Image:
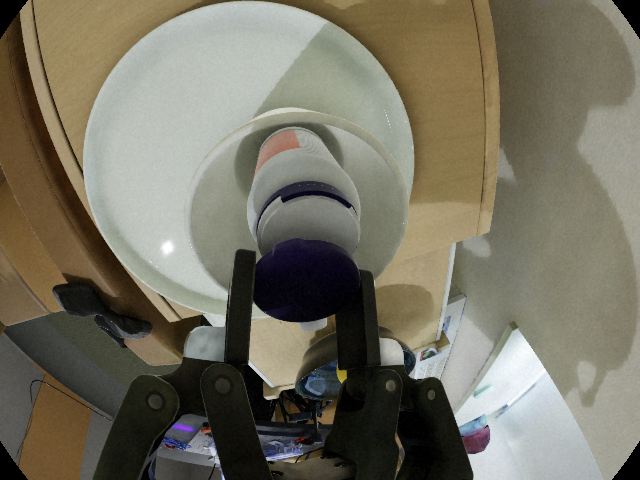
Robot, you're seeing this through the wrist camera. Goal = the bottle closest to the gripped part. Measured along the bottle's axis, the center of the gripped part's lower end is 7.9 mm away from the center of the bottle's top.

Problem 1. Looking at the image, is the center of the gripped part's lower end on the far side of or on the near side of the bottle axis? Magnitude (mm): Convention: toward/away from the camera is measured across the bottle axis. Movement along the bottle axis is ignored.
far side, 9.9 mm
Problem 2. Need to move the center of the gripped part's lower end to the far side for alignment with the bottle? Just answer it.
no
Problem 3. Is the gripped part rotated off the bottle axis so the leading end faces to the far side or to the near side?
near side
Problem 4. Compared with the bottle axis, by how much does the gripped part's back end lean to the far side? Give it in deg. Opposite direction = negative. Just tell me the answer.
3.7
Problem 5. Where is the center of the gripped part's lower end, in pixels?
(304, 281)
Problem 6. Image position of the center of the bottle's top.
(310, 243)
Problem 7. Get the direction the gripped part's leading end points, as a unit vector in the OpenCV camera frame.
[-0.16, -0.61, 0.78]
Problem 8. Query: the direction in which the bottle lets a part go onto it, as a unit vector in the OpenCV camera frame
[-0.15, -0.56, 0.82]
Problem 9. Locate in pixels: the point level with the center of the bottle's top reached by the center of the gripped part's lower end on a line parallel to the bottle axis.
(302, 266)
